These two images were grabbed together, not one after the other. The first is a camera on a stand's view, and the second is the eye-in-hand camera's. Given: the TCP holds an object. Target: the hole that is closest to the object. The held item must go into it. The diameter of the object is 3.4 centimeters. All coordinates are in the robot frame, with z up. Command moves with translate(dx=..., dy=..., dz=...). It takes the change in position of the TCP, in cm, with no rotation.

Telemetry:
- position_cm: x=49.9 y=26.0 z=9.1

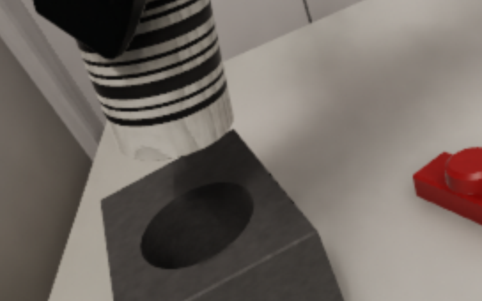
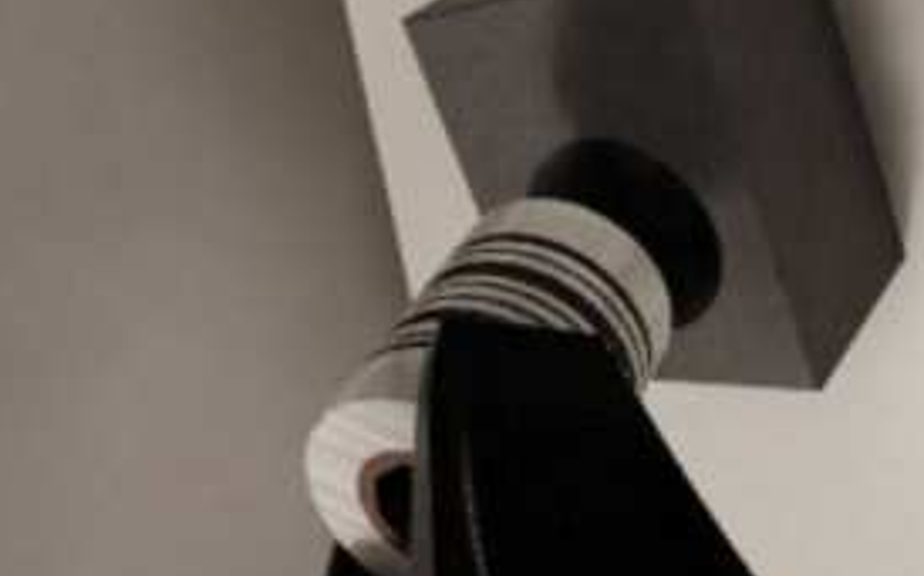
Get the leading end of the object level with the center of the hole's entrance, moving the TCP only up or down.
translate(dx=0.0, dy=0.0, dz=-2.8)

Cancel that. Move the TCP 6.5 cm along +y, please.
translate(dx=0.0, dy=6.5, dz=0.0)
